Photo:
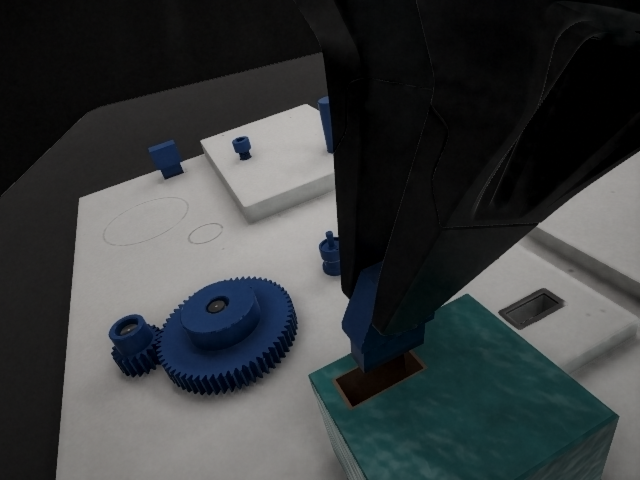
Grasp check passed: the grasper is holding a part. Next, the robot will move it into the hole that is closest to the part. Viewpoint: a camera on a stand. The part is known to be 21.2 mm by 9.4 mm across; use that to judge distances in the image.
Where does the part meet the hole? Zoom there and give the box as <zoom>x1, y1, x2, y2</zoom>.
<zoom>280, 280, 470, 470</zoom>
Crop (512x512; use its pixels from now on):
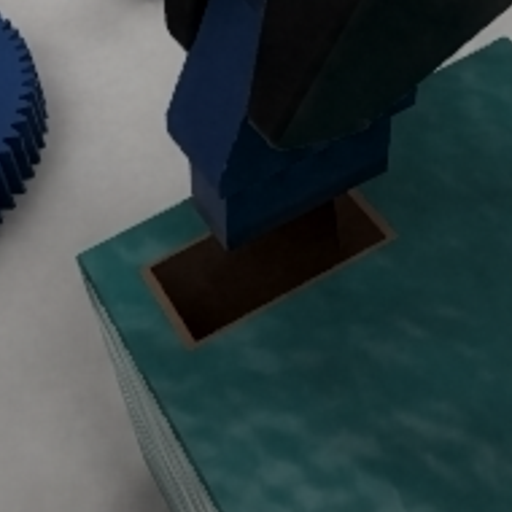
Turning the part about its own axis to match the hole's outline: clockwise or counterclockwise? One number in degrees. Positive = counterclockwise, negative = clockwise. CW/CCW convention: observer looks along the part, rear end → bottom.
-3
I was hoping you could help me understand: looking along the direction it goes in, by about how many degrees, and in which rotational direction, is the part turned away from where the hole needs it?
3° counterclockwise
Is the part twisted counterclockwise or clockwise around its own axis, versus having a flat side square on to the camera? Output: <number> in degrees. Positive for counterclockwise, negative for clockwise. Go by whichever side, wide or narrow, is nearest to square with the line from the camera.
35
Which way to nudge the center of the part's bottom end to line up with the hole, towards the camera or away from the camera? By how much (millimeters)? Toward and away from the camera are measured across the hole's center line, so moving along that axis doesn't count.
Away, 0.5 mm
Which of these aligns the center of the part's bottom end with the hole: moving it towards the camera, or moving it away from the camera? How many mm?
Away, 0.5 mm
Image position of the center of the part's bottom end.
(290, 187)
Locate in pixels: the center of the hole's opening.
(266, 252)
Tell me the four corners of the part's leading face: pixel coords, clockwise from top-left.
(191, 204), (347, 128), (388, 170), (227, 252)
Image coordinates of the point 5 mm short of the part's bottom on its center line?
(290, 152)
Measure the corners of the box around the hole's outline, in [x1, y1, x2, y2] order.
[149, 172, 387, 342]
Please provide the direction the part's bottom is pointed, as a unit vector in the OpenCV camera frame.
[0.08, 0.80, 0.59]
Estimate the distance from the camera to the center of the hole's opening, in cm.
12.9 cm
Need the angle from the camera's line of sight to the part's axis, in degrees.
40°
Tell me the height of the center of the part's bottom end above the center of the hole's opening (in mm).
9.7 mm
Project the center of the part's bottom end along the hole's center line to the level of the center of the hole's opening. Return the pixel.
(301, 251)
